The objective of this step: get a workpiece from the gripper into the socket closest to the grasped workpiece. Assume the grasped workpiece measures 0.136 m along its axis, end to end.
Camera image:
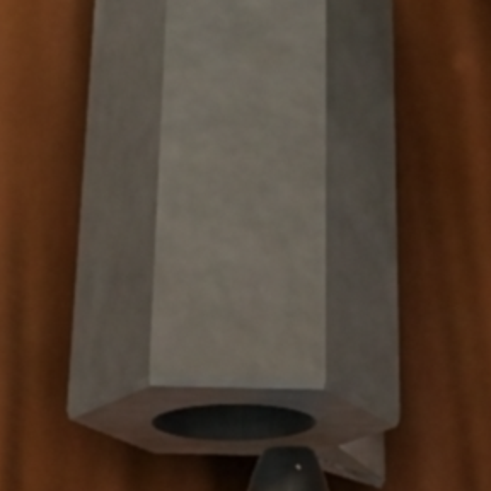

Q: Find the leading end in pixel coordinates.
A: [288, 445]
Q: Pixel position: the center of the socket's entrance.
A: [233, 422]
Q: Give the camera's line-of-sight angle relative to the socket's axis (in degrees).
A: 77°
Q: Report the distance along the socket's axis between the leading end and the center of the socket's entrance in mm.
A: 1 mm
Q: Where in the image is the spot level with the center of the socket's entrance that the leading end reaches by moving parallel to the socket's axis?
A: [289, 428]
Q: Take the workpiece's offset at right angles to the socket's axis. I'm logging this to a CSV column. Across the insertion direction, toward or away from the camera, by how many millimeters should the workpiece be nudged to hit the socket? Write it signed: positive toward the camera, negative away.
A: 2
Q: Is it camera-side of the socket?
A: No.
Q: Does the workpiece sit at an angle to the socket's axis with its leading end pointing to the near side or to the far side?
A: Near side
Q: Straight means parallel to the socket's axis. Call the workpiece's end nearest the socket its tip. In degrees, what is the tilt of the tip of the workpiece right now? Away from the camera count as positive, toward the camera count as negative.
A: -14°
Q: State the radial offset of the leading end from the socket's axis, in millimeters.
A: 4 mm
